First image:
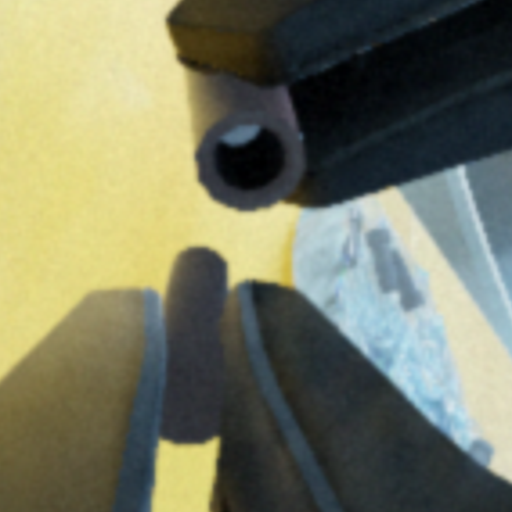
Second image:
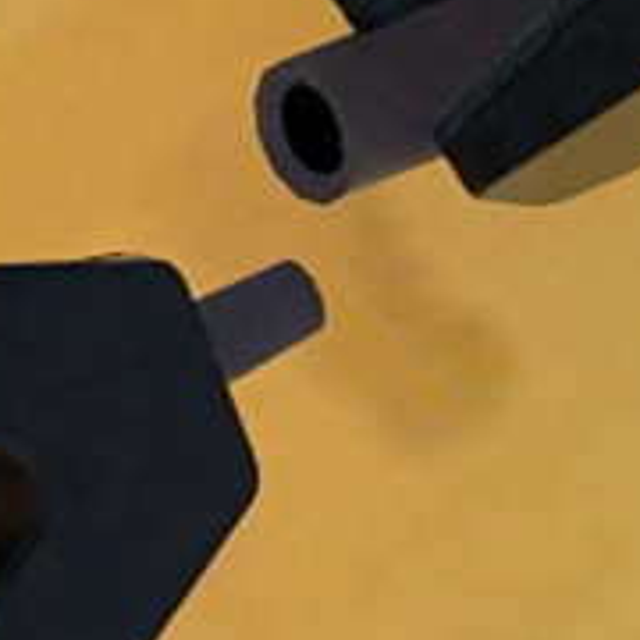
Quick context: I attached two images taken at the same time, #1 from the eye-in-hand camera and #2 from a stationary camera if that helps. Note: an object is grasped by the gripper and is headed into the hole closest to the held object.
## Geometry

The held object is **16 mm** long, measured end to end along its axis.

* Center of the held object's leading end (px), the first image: (199,271)
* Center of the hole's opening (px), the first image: (250,161)
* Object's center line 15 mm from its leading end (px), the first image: (187,396)
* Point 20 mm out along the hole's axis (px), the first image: (272,289)
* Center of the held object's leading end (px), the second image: (300,296)
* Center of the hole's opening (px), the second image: (305,132)
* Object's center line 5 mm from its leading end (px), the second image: (230,332)
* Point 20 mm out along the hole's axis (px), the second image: (22,240)
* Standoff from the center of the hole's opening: 1 mm
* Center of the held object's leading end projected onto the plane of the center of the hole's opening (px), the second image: (319,288)
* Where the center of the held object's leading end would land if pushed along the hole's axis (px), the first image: (199,262)
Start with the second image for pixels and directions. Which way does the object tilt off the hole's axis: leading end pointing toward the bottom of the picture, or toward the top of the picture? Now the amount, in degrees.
Up, 5°
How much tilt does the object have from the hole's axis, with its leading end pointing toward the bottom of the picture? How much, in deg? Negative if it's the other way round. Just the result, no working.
-5
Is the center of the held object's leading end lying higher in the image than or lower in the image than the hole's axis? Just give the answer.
Lower
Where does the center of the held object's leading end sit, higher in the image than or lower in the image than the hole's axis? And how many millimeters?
Lower, 8 mm
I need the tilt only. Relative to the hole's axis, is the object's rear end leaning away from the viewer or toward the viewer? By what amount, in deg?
Away, 5°
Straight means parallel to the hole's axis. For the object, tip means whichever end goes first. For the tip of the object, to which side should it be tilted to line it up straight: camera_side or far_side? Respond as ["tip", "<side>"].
["tip", "far_side"]
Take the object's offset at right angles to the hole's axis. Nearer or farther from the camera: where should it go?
nearer
